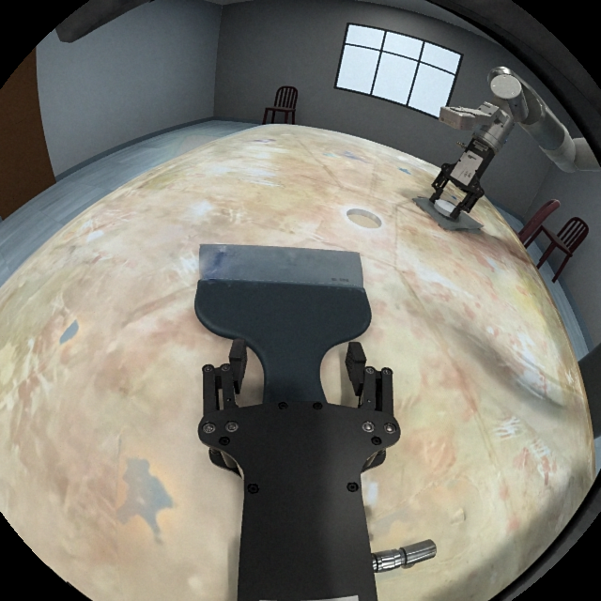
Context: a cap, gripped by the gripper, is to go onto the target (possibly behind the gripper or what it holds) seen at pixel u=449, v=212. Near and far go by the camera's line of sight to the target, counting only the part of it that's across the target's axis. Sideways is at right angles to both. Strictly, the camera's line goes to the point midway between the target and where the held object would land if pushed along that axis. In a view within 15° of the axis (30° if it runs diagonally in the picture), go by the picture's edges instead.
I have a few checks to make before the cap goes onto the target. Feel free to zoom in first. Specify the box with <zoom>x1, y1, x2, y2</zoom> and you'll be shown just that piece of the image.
<zoom>370, 150, 510, 290</zoom>
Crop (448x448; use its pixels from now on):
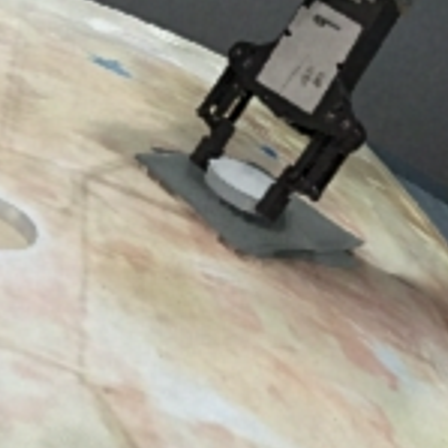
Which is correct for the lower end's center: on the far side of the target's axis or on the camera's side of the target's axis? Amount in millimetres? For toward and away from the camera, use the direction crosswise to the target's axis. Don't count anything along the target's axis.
Hard to tell from this view: somewhere between 34.0 mm to the camera's side and 7.0 mm to the camera's side. I'd look again from closer, or from another side.
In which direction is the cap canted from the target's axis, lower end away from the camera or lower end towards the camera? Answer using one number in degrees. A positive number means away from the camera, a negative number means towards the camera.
3
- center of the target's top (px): (253, 199)
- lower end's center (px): (243, 193)
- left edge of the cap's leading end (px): (206, 174)
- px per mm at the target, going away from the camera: 0.5
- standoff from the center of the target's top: 4.3 mm
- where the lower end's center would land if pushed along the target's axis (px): (240, 199)
